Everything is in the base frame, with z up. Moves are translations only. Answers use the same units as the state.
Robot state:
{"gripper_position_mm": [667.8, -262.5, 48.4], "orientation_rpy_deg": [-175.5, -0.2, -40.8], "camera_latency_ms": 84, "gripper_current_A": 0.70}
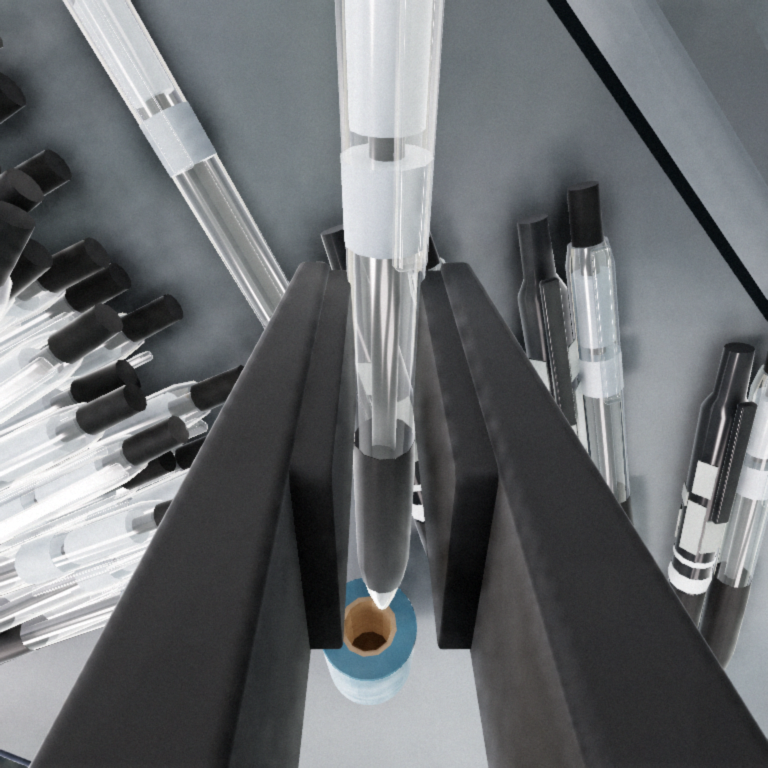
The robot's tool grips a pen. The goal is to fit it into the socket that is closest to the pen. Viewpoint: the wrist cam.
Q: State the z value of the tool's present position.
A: 48.4
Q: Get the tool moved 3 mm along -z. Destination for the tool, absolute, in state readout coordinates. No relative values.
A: [667.8, -262.5, 45.4]
